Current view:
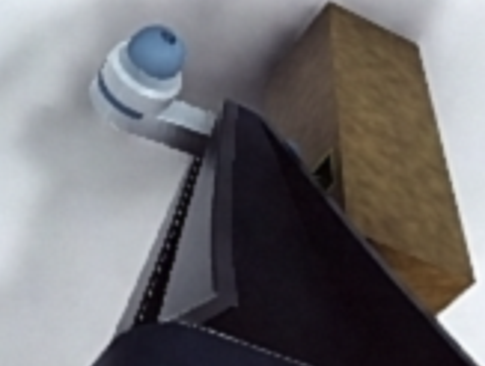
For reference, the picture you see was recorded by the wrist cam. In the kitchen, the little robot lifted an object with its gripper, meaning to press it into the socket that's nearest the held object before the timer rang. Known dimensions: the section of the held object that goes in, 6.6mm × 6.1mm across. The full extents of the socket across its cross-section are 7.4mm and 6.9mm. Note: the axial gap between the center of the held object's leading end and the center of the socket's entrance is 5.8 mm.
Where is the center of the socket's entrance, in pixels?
[321, 178]

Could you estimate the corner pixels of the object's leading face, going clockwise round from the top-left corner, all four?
[299, 144], [302, 170], [285, 190], [282, 164]

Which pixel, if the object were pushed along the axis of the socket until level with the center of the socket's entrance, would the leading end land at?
[317, 178]

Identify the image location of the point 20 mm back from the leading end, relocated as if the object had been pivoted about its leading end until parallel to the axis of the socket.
[200, 128]

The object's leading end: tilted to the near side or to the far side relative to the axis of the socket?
Far side

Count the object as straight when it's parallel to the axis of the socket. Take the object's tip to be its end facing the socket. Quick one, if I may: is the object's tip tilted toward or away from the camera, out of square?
Away

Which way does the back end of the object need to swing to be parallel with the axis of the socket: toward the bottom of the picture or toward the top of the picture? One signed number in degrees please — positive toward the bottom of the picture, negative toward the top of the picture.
-0.8

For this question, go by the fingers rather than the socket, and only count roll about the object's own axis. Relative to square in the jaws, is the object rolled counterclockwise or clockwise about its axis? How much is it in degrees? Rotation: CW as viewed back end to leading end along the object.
Can't tell exactly from this view: somewhere between 34.0 degrees clockwise and 4.0 degrees counterclockwise. A closer look or another angle would help.

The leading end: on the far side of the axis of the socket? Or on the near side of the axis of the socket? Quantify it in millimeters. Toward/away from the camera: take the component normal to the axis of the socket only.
1.9 mm to the far side

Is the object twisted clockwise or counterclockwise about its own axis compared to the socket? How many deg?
Can't tell exactly from this view: probably between 15.0 degrees clockwise and 23.0 degrees counterclockwise. I'd look again from closer, or from another side.
